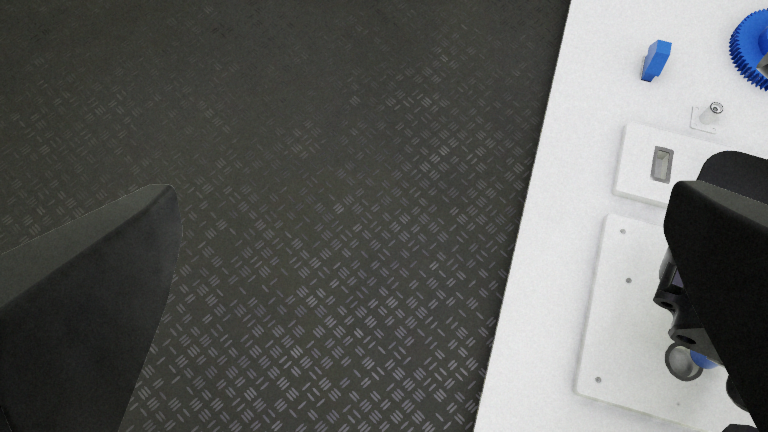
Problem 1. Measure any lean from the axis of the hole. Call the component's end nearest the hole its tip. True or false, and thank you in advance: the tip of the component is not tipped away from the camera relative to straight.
False
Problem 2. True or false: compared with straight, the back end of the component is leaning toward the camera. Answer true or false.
true
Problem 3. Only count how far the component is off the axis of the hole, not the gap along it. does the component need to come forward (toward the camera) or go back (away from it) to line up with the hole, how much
forward, 8.3 mm
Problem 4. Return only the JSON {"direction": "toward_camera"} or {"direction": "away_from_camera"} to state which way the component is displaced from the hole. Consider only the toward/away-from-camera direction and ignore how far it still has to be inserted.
{"direction": "away_from_camera"}
